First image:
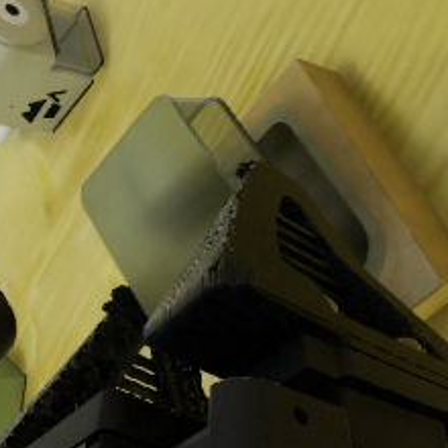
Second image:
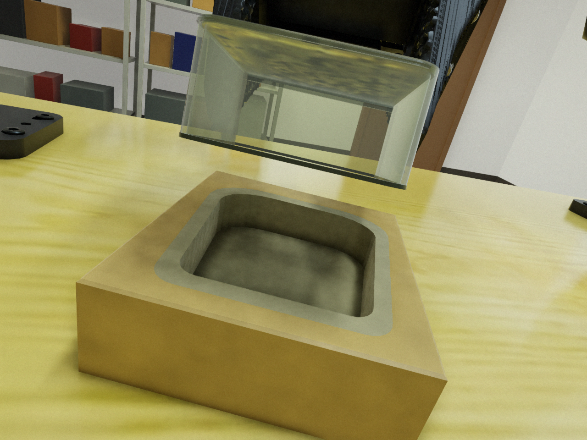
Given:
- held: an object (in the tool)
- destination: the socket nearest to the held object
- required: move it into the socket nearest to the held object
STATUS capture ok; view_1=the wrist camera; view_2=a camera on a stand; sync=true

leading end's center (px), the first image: [220, 217]
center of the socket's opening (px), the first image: [275, 232]
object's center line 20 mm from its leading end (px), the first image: [176, 227]
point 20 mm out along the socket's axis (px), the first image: [233, 231]
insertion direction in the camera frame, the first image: [0.72, 0.21, 0.66]
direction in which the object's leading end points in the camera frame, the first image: [0.61, 0.06, 0.79]
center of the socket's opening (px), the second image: [290, 239]
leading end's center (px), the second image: [299, 161]
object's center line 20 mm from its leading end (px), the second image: [316, 86]
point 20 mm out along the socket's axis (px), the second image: [304, 178]
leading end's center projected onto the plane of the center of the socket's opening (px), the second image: [281, 242]
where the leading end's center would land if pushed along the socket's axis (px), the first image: [275, 220]
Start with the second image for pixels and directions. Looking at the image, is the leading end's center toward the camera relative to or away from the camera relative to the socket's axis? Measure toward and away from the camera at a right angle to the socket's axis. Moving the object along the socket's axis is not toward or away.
toward
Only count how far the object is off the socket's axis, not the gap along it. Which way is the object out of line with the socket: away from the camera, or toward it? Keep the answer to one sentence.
It is out of line toward the camera.
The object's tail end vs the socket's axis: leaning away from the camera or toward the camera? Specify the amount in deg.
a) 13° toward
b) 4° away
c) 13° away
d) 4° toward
c
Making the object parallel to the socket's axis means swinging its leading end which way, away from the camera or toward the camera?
away
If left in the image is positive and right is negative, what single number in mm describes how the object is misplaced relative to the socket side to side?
+2.5 mm
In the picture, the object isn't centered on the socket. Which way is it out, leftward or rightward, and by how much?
Leftward, 2.5 mm
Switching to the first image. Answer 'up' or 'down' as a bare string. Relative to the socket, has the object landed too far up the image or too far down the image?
up
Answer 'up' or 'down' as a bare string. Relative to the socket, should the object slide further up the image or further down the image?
down
